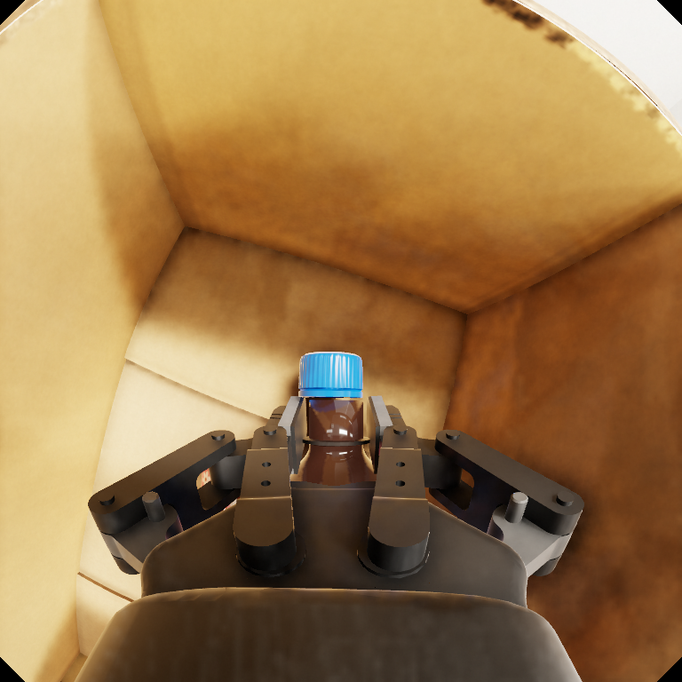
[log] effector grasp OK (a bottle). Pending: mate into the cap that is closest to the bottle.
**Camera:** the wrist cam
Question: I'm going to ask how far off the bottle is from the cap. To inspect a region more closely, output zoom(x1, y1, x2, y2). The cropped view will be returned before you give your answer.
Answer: zoom(260, 370, 390, 500)
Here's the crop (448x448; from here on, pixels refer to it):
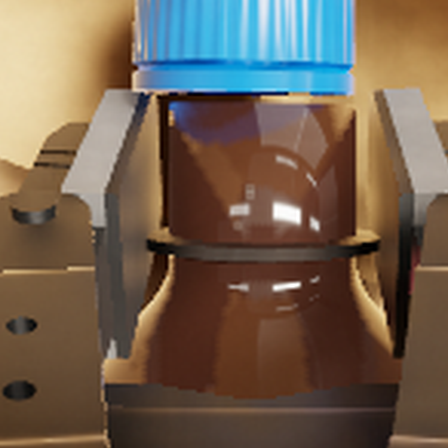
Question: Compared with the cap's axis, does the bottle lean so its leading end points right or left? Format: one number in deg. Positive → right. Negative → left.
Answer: -0.5
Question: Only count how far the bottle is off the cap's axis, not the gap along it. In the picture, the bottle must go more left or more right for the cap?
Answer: More left
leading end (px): (263, 104)
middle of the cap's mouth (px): (243, 93)
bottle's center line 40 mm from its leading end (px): (262, 392)
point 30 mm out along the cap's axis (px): (240, 312)
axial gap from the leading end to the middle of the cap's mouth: 1.3 mm
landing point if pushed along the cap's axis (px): (263, 94)
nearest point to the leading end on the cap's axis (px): (243, 103)
